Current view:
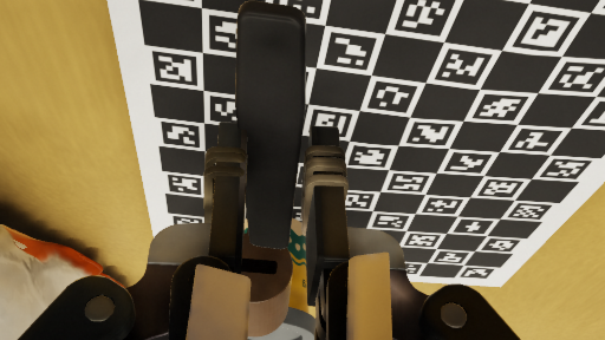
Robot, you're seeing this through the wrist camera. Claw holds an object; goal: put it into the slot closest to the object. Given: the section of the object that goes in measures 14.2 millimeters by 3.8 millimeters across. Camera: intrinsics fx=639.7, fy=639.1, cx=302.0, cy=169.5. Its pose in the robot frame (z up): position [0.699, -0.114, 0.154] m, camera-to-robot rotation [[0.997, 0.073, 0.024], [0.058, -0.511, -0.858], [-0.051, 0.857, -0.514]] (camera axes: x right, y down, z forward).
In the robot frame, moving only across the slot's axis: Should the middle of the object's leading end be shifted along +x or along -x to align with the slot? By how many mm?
-x, 5 mm
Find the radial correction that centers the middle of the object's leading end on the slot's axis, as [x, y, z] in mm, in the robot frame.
[-4.8, 0.0, 1.0]
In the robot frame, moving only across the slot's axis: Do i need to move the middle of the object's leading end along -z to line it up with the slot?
no
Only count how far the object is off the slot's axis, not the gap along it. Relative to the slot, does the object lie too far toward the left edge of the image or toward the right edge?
It lies too far toward the right edge.
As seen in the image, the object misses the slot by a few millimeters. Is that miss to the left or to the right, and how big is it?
To the right, 5 mm
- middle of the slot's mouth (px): [255, 265]
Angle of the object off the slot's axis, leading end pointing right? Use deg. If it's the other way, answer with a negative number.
0
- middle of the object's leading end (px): [269, 243]
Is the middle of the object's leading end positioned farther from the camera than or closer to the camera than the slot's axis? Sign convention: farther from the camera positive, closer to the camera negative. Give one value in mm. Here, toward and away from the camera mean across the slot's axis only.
1
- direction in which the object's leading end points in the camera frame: [-0.05, 0.52, 0.86]
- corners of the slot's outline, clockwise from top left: [233, 257], [277, 261], [276, 274], [232, 270]
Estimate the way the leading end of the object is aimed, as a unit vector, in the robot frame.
[0.01, -1.00, 0.01]
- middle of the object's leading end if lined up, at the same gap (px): [254, 245]
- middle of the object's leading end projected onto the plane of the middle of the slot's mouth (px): [269, 264]
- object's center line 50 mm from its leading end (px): [271, 162]
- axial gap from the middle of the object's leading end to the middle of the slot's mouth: 17 mm
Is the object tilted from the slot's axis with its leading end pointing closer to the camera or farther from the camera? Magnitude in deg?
0°
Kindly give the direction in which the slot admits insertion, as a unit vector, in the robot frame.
[0.00, -1.00, 0.00]
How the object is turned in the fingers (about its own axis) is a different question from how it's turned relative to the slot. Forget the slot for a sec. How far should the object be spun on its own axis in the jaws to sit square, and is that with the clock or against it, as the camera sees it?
7 degrees against the clock
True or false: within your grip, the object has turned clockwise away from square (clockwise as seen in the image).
True
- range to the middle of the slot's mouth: 22.5 cm
